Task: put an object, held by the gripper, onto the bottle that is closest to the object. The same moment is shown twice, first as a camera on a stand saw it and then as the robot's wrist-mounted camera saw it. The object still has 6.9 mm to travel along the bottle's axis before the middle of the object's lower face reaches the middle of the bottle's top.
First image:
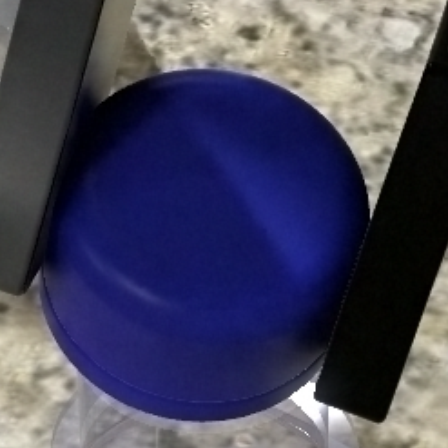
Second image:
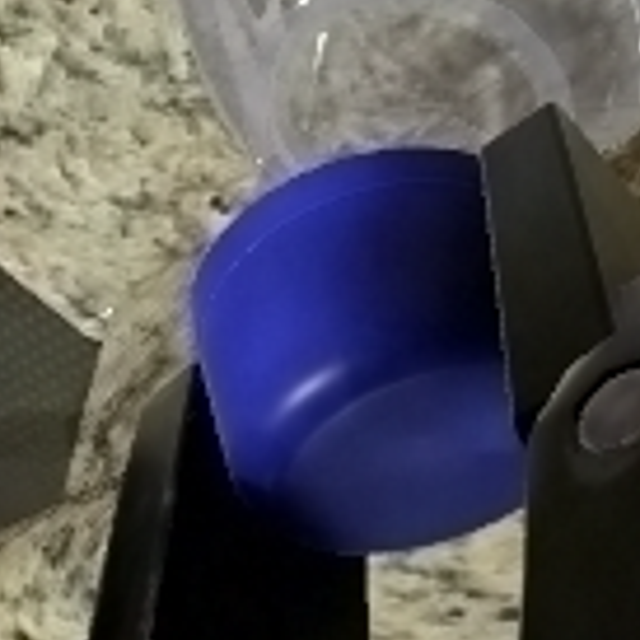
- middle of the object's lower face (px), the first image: (191, 286)
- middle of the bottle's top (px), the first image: (202, 344)
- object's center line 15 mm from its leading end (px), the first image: (212, 204)
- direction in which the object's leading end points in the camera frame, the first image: [-0.07, 0.52, 0.85]
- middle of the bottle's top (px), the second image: (395, 224)
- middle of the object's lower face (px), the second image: (372, 283)
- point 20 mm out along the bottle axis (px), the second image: (380, 405)
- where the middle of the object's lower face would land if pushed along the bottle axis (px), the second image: (377, 226)
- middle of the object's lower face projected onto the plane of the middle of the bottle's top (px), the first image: (192, 337)
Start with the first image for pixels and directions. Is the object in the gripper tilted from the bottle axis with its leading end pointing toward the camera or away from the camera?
away
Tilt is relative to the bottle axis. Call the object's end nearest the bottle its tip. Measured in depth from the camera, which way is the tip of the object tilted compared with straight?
Away from the camera
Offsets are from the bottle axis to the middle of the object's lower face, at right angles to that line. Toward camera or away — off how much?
1.1 mm away from the camera.
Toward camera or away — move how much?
1.1 mm toward the camera.
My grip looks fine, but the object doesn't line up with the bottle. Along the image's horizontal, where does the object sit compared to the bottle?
To the left of it.
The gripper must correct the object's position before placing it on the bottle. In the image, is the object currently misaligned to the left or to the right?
To the left
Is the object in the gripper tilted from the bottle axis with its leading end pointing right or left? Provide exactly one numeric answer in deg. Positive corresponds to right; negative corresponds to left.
-8
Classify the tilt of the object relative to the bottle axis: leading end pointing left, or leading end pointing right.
left
